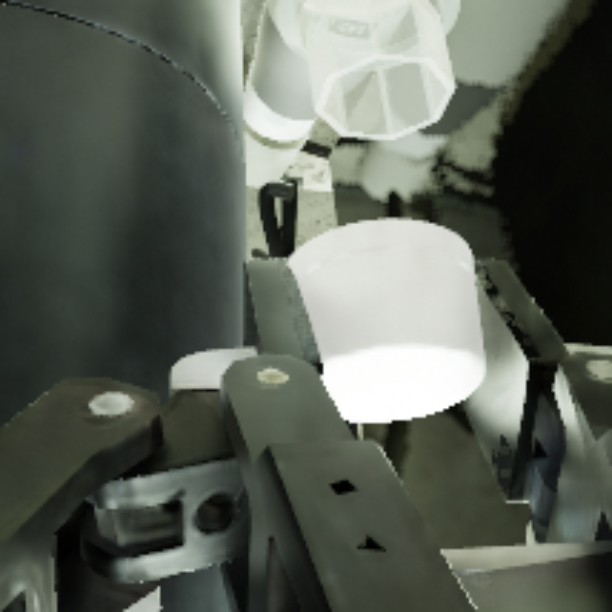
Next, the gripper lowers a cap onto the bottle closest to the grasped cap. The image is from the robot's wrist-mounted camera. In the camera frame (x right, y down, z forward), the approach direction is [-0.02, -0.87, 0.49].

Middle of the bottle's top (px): [385, 99]
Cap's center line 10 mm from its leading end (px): [384, 327]
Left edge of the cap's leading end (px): [284, 281]
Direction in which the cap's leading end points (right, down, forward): [0.01, -0.87, 0.50]
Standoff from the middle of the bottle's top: 31 mm
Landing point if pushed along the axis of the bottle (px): [355, 109]
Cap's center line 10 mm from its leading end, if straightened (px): [386, 327]
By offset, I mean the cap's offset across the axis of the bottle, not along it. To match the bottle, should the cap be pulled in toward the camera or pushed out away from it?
Pulled in
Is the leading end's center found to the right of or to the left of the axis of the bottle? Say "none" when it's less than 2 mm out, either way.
Left
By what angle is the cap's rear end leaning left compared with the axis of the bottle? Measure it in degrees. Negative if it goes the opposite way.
1
